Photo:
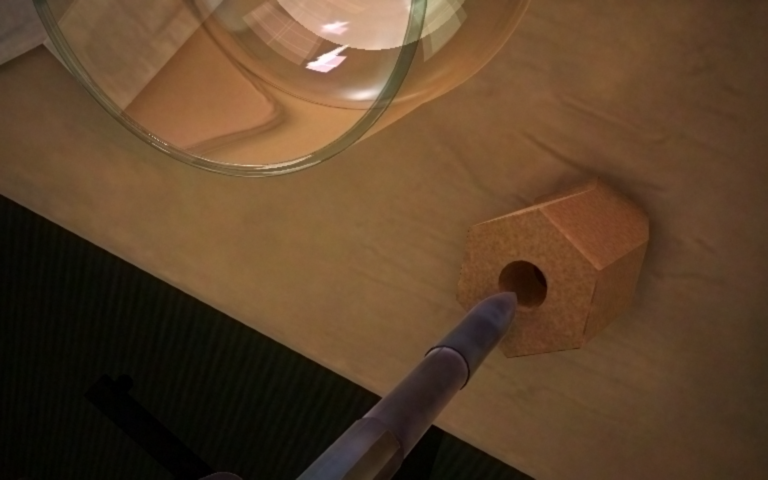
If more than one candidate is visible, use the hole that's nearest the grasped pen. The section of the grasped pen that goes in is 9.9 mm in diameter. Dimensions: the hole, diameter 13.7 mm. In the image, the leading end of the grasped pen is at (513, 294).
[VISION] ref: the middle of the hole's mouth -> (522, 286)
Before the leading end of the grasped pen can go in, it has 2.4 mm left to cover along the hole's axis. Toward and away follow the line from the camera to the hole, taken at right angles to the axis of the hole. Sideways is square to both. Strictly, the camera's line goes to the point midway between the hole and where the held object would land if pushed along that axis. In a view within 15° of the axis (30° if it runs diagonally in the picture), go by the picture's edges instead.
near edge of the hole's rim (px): (543, 274)
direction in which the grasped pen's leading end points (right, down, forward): [0.42, -0.22, 0.88]
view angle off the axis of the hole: 28°
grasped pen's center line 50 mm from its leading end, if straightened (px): (406, 353)
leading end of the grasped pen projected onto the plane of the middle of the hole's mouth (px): (517, 292)
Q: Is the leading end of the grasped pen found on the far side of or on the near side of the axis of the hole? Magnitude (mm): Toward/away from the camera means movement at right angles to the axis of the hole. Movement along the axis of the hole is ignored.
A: far side, 2.0 mm
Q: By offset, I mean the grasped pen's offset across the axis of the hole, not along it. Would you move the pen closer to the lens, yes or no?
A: Yes
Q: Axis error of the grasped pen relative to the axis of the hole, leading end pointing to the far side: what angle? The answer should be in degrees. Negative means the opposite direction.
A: 7
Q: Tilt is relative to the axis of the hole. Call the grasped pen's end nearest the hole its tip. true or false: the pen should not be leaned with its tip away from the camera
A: true
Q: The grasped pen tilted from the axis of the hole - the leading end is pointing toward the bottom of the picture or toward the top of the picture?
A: up
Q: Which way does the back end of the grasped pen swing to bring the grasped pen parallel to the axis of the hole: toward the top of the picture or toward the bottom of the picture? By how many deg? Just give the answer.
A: up, 7°
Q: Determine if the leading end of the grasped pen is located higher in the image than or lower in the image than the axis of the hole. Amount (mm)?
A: lower, 0.9 mm
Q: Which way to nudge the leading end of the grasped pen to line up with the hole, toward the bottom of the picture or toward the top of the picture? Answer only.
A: up
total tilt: 10°
